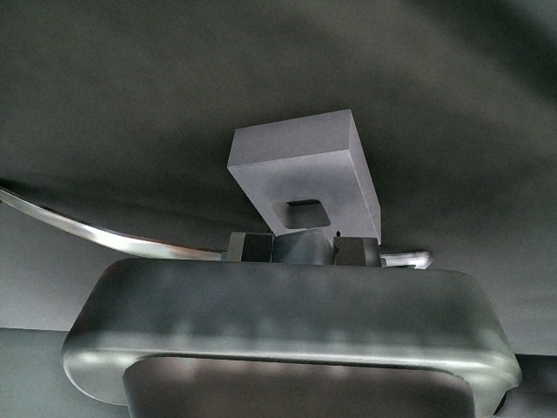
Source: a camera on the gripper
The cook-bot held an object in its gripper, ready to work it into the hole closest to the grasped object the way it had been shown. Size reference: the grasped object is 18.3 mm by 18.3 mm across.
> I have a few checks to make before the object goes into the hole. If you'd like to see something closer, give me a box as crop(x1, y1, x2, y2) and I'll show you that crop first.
crop(230, 160, 370, 300)
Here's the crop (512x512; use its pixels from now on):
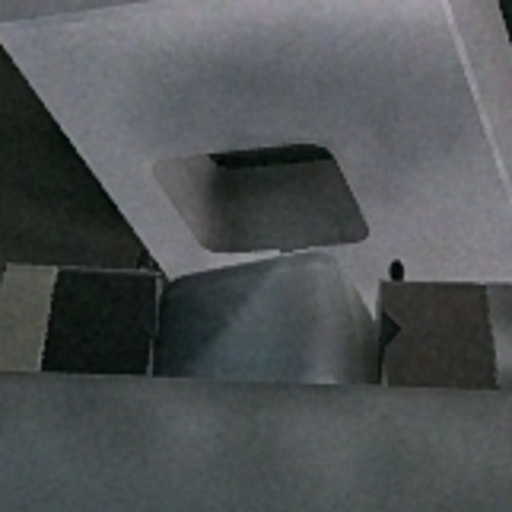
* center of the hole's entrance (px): [262, 202]
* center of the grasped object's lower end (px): [274, 299]
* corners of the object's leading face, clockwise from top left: [157, 268], [331, 233], [386, 328], [223, 357]
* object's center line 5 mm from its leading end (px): [272, 342]
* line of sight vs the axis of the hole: 58°
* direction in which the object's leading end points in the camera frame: [0.07, -0.78, 0.62]
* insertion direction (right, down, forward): [0.12, -0.84, 0.53]
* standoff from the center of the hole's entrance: 10.8 mm
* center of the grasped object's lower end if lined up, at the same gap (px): [252, 296]
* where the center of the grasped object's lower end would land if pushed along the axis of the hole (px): [283, 205]
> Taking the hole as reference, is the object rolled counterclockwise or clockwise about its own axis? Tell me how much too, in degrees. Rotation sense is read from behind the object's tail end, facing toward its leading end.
4° counterclockwise
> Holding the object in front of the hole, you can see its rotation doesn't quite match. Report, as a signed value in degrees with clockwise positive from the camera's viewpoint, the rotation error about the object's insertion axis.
-4 degrees
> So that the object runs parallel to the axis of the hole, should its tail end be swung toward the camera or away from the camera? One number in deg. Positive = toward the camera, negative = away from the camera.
-6
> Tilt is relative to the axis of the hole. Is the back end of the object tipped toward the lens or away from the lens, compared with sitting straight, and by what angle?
Toward the lens, 6°
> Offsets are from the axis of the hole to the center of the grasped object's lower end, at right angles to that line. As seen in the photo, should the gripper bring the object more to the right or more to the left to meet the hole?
It should bring it more to the left.
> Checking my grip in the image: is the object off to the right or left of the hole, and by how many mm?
Right, 2.1 mm
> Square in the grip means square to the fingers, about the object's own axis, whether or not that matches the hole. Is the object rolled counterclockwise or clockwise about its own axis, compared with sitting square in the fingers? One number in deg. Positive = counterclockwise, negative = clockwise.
22
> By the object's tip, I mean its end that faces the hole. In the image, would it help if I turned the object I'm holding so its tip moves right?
Yes
